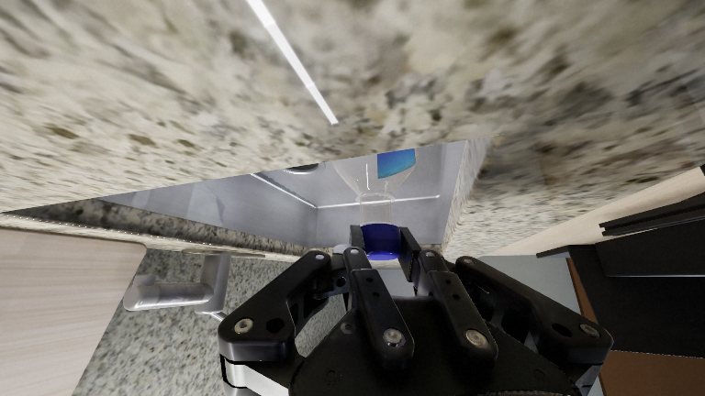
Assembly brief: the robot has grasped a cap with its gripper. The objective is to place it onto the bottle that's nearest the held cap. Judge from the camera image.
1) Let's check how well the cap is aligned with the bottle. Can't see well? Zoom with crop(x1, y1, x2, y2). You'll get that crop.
crop(330, 190, 430, 290)
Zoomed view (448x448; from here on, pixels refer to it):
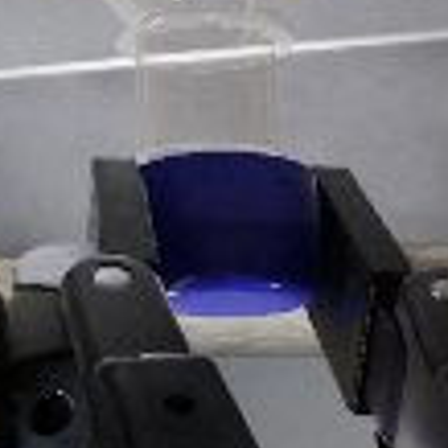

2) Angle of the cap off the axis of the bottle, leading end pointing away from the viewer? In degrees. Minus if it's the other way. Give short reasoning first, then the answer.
If it were straight, the cap would be seen about 79° from end-on
It's seen about 73° from end-on
Its rear end leans 79 - 73 = 6° toward the viewer, so its leading end points away from the viewer
Answer: +6

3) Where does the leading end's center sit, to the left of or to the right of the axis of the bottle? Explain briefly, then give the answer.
Leading end at (220, 179), bottle at (207, 158)
Gap along the axis ≈ 6.2 mm
Pushed straight on, it lands at (219, 141)
Its miss has a component of 12.9 px to the right
Scale that way ≈ 5.97 px/mm
Offset = 12.9 / 5.97 = 2.2 mm
Answer: right

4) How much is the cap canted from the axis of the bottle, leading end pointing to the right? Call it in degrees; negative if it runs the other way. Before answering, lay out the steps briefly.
Leading end at (220, 179)
10 mm back along its center line: (222, 240)
If it were straight, that would be at (222, 242)
The difference has a component of 0.2 px to the left
At about 6.42 px/mm, that's 0.2 / 6.42 = 0.0 mm
Its rear end leans asin(0.0 / 10) = 0° that way
Answer: 0

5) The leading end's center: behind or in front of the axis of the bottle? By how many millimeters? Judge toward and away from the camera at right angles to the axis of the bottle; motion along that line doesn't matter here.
Hard to tell from this view: probably between 24.0 mm in front and 9.0 mm in front. A closer look or another angle would help.
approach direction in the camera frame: [0.01, -0.95, 0.32]
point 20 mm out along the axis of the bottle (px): (210, 275)
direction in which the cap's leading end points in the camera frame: [0.02, -0.91, 0.41]
